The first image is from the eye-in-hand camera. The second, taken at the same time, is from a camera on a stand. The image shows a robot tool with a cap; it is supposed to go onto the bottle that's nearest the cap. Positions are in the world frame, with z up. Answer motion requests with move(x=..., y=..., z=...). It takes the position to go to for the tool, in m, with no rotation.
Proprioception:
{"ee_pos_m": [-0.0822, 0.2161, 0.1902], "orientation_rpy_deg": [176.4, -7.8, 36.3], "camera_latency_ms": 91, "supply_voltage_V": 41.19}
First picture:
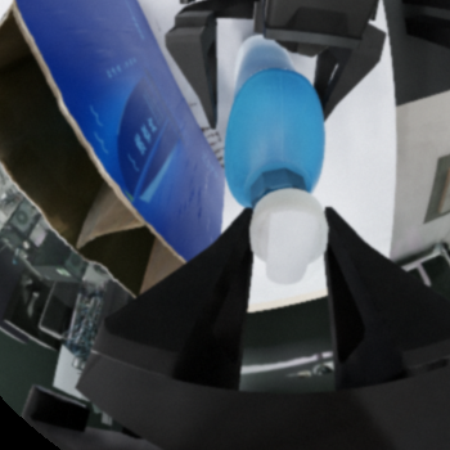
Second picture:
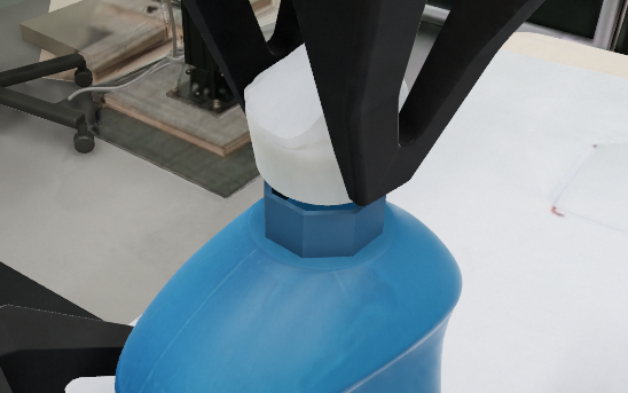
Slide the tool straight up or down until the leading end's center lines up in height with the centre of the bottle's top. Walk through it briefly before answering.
Now at [-0.0822, 0.2161, 0.1902]
Move by [0.0000, 0.0000, -0.0049]
x: -0.0822 + 0.0000 = -0.0822
y: 0.2161 + 0.0000 = 0.2161
z: 0.1902 - 0.0049 = 0.1853
Answer: move(x=-0.0822, y=0.2161, z=0.1853)
